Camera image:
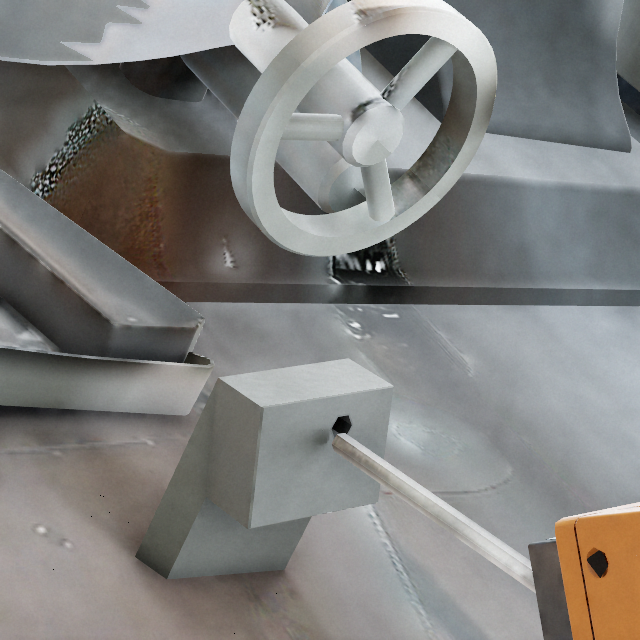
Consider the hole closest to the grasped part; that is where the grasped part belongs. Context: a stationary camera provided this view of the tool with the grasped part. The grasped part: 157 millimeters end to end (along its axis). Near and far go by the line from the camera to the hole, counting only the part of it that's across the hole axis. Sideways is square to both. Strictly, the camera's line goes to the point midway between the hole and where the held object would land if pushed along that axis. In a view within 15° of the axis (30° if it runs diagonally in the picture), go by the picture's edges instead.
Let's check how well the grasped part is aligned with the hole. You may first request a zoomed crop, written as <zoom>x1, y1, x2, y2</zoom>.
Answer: <zoom>270, 380, 390, 500</zoom>
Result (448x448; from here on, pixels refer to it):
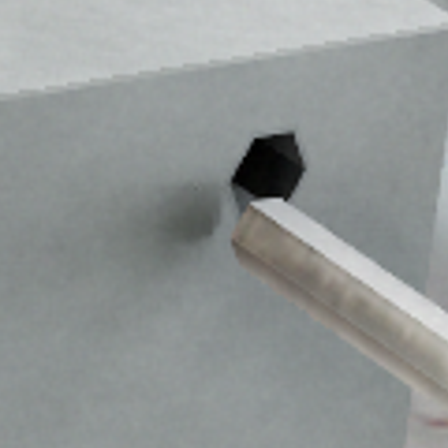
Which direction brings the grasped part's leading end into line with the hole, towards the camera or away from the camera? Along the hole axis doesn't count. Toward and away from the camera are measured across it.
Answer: away
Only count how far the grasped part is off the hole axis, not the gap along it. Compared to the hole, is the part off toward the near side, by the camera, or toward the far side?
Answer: Toward the near side, 2.3 mm.
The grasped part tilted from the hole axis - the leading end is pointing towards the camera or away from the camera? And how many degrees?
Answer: 2° towards
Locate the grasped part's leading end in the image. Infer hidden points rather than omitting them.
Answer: (258, 231)
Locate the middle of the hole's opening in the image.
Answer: (267, 176)
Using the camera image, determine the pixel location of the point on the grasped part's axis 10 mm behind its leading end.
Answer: (337, 286)
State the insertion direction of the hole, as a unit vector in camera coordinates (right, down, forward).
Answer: [-0.57, -0.34, 0.75]
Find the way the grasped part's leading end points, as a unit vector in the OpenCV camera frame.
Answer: [-0.58, -0.36, 0.73]
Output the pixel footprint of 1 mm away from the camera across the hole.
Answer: 9.6
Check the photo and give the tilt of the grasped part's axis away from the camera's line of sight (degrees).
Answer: 45
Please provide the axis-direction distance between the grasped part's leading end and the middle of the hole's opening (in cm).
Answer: 0.49
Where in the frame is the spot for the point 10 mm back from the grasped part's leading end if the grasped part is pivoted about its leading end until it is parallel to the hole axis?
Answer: (336, 283)
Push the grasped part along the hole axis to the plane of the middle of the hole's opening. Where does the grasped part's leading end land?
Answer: (221, 205)
